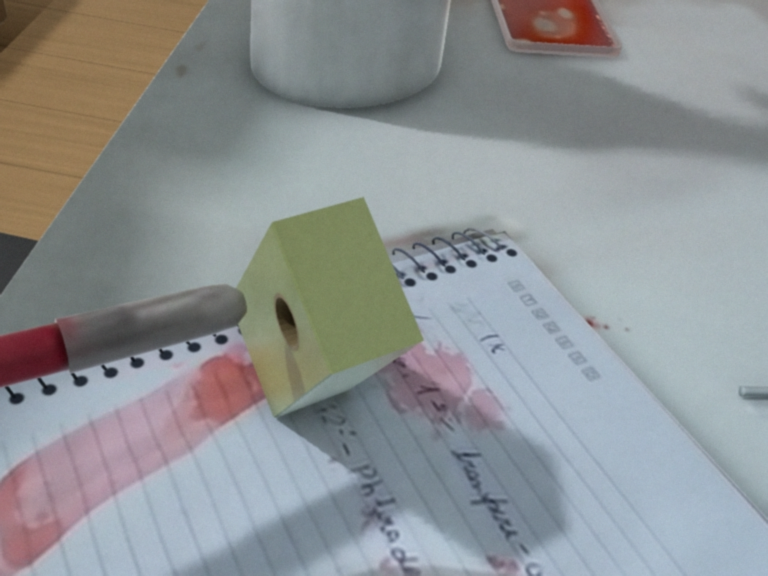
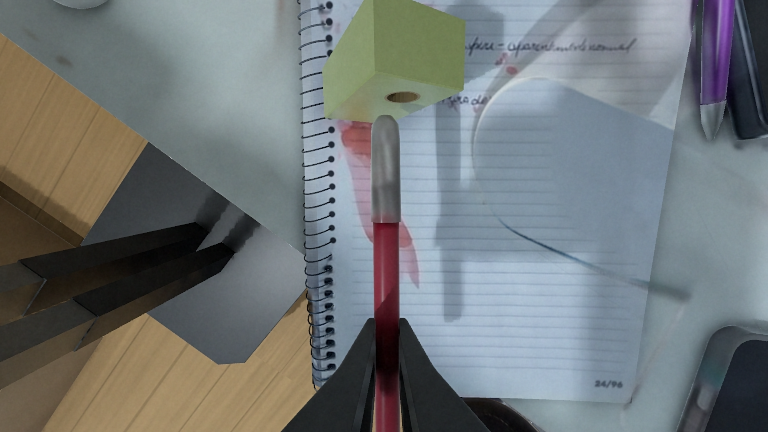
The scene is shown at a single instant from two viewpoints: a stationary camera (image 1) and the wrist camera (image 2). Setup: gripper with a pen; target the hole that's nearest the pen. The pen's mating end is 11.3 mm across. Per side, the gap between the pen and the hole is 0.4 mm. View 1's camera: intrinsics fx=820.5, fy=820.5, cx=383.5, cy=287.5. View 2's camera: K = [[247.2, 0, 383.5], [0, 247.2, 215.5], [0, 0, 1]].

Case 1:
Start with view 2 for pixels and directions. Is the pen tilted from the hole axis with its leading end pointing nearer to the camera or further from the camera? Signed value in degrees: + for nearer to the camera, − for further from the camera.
-5

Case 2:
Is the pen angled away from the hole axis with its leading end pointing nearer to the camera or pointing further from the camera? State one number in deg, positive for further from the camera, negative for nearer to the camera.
5

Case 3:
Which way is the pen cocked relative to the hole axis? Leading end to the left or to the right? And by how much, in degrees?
0°

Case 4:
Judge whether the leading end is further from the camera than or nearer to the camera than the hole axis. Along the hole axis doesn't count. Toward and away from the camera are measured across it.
Nearer

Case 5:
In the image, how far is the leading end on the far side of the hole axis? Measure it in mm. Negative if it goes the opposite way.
-4

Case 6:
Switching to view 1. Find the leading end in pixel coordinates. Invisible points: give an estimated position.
[244, 301]

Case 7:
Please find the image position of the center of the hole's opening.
[286, 322]

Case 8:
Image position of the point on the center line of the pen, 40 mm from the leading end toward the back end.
[65, 345]

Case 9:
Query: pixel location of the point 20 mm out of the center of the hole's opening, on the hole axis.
[204, 349]

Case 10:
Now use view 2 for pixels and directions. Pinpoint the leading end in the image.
[385, 115]

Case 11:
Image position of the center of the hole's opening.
[402, 97]

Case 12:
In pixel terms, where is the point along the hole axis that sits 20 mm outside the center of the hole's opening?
[402, 149]

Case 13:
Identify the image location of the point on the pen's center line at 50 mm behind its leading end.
[386, 245]

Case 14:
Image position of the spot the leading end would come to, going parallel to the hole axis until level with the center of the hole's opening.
[384, 94]

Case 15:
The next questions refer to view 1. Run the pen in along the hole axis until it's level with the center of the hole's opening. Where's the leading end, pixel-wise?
[274, 292]
